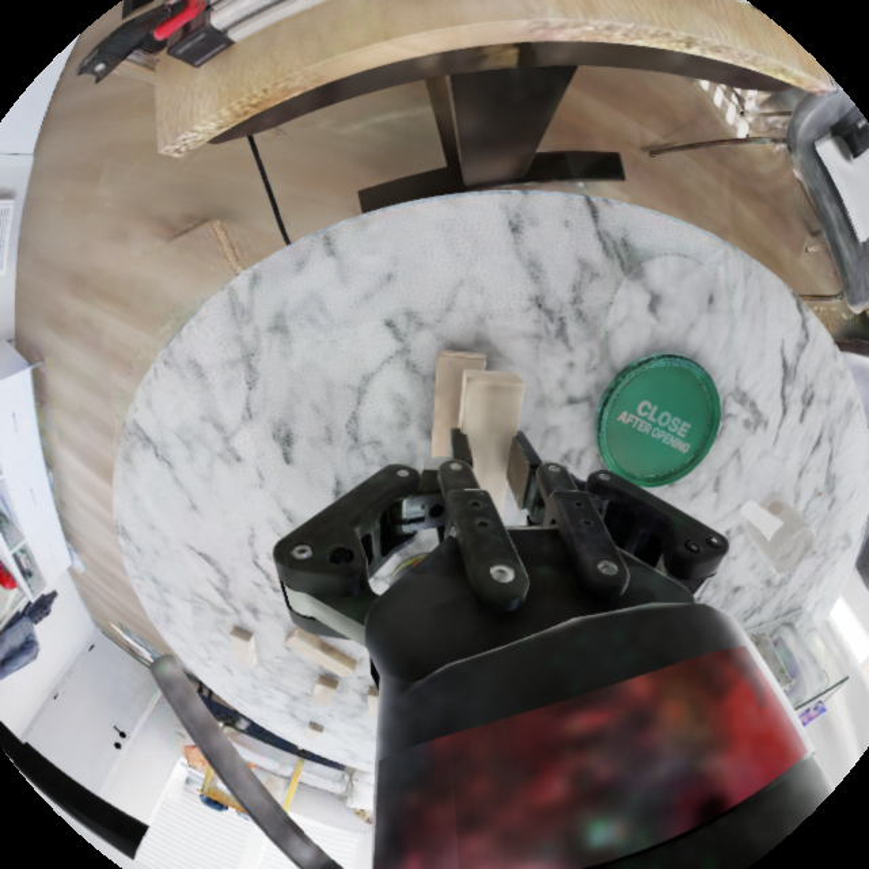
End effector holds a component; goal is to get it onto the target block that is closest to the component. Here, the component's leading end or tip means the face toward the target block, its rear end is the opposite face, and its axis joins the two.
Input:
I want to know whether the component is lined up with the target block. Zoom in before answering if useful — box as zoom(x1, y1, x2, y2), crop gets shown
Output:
zoom(350, 290, 590, 530)
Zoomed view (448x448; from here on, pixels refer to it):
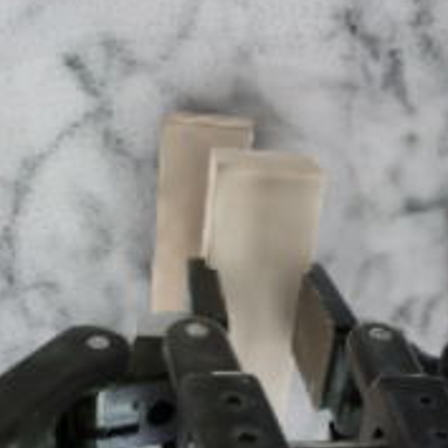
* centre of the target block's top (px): (196, 253)
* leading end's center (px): (245, 289)
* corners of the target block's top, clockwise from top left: (159, 119), (254, 127), (227, 370), (145, 362)
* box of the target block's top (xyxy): [145, 119, 254, 370]
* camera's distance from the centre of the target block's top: 19.7 cm
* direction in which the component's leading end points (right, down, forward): [-0.02, -0.44, 0.90]
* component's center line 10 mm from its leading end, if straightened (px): (245, 306)
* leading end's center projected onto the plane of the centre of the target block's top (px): (244, 261)

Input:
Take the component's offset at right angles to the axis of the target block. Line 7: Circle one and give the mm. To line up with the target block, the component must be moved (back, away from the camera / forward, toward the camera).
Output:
Forward, toward the camera, 1.3 mm

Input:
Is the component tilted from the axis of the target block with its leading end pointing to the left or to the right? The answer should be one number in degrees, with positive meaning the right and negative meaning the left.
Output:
-7

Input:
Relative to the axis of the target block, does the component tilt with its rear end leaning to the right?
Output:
yes
